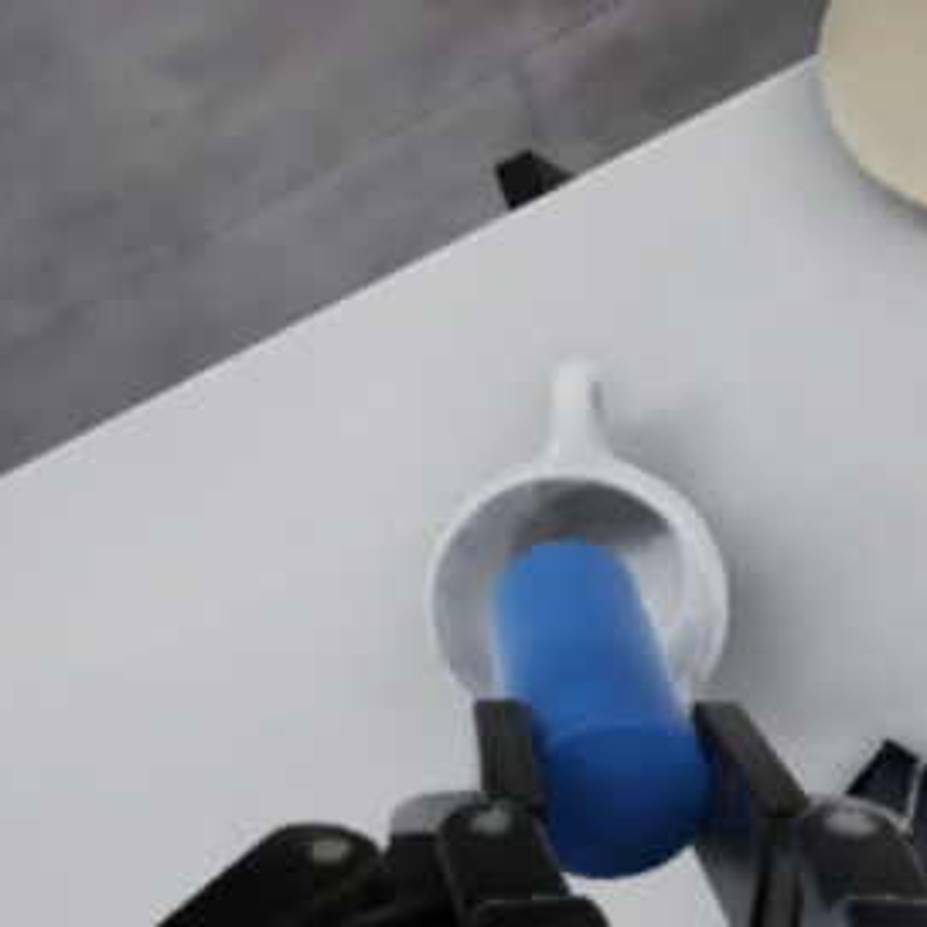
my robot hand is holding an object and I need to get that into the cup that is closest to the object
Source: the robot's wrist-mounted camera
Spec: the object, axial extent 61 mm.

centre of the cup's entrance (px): [566, 616]
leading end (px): [563, 609]
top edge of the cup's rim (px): [573, 479]
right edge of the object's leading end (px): [639, 604]
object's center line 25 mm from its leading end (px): [580, 676]
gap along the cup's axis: 15 mm
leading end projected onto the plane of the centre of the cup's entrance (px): [576, 589]
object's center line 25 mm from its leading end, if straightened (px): [538, 647]
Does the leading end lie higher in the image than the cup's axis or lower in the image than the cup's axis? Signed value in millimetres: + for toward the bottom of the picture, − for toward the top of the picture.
-6
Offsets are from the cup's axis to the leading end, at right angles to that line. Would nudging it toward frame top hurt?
Yes
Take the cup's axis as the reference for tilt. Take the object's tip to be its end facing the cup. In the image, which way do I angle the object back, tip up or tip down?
Tip down
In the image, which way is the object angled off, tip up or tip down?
Tip up
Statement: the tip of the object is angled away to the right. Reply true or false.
false
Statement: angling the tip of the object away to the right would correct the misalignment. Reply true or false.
true
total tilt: 21°
